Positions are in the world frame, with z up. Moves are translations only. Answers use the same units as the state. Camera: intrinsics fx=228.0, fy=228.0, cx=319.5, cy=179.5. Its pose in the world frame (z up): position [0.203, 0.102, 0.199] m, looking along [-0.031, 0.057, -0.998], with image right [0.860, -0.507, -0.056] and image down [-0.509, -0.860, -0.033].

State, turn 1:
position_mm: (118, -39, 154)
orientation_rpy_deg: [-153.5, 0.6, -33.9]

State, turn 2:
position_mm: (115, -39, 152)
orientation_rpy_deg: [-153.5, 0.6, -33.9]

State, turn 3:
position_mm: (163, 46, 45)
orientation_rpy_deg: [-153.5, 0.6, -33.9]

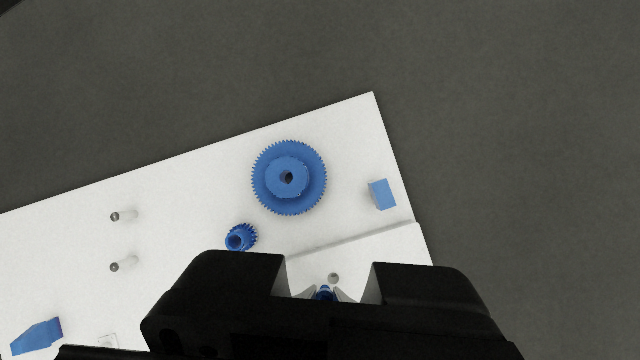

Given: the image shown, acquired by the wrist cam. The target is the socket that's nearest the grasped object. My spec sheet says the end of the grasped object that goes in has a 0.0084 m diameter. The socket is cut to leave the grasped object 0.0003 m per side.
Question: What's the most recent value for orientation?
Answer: [-153.5, 0.6, -33.9]

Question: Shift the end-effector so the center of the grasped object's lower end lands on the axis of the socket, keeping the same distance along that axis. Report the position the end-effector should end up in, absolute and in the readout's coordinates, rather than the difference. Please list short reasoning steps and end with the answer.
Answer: Now at (163, 46, 45)
Move by (9, 3, 0)
x: 163 + 9 = 172
y: 46 + 3 = 49
z: 45 + 0 = 45
So: (172, 49, 45)

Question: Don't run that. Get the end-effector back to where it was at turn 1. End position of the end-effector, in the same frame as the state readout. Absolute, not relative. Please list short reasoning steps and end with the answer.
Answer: Now at (163, 46, 45)
Move by (-45, -85, 109)
x: 163 - 45 = 118
y: 46 - 85 = -39
z: 45 + 109 = 154
So: (118, -39, 154)
